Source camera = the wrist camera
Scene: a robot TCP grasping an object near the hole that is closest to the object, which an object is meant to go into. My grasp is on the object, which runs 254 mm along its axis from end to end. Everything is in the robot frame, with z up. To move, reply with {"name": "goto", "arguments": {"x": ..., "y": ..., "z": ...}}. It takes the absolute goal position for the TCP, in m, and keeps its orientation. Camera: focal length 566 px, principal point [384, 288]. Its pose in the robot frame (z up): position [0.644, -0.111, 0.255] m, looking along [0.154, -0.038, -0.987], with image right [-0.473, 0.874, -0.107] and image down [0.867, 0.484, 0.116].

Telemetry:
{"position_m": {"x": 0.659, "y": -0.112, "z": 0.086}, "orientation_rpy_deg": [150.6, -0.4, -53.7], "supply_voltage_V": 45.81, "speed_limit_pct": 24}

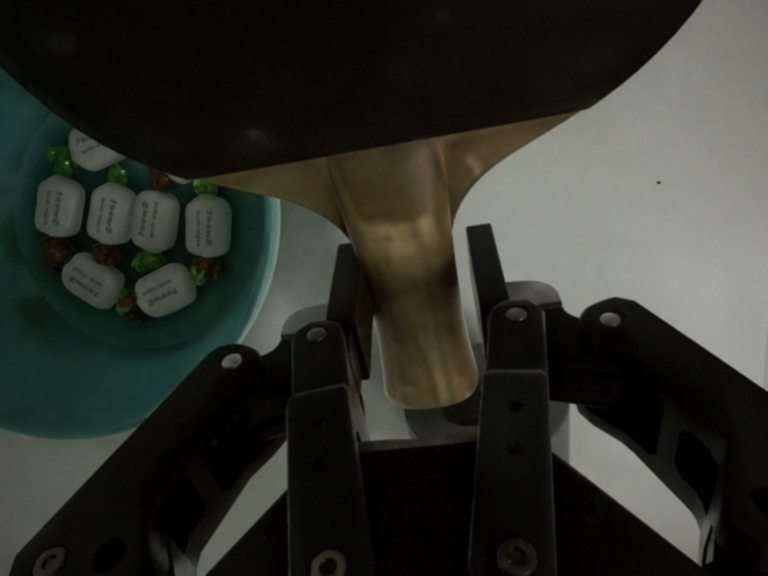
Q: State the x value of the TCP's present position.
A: 0.659
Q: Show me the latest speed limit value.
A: 24%
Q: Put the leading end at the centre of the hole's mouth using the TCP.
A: {"name": "goto", "arguments": {"x": 0.657, "y": -0.091, "z": 0.078}}
